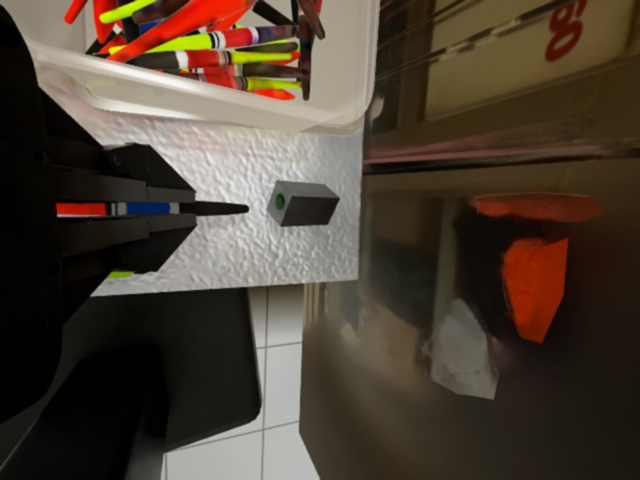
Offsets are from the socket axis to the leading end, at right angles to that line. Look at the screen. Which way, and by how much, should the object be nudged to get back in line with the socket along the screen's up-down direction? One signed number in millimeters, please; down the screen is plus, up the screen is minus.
-5 mm

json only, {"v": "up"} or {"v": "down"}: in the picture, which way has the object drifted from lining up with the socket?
{"v": "down"}

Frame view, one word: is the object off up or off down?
down

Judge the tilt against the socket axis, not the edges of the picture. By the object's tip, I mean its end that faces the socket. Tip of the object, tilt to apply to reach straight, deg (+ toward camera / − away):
-3°

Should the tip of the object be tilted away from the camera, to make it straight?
Yes

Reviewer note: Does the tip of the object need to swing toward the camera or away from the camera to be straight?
The tip needs to swing 3° away from the camera.
